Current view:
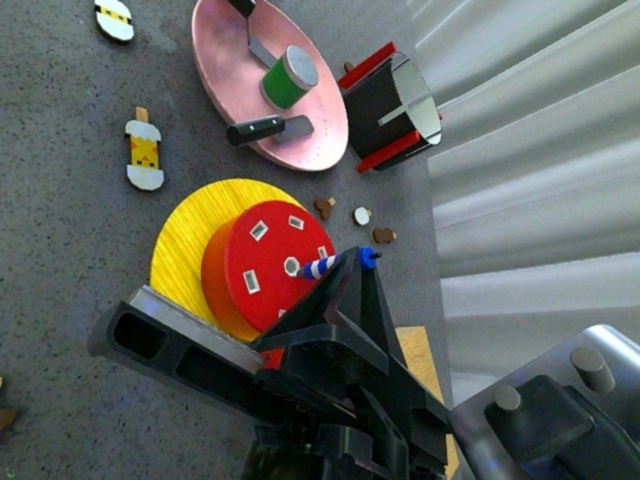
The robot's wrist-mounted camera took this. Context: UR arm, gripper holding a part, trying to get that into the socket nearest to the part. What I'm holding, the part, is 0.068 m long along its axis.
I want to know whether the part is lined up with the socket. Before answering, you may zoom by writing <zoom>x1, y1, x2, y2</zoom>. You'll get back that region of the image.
<zoom>250, 210, 350, 310</zoom>
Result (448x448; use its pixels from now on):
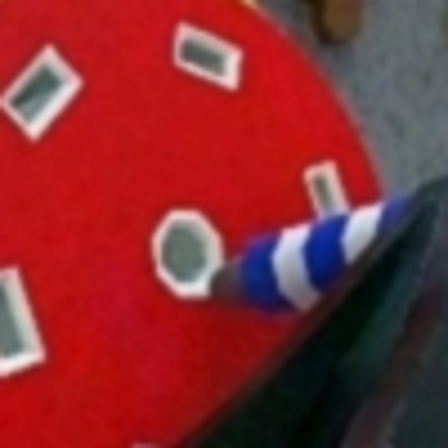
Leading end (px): [220, 288]
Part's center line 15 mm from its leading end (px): [286, 272]
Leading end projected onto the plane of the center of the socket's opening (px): [186, 297]
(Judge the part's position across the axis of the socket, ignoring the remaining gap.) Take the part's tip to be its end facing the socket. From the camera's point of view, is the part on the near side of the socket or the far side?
The near side.
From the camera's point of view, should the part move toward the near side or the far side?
Toward the far side.
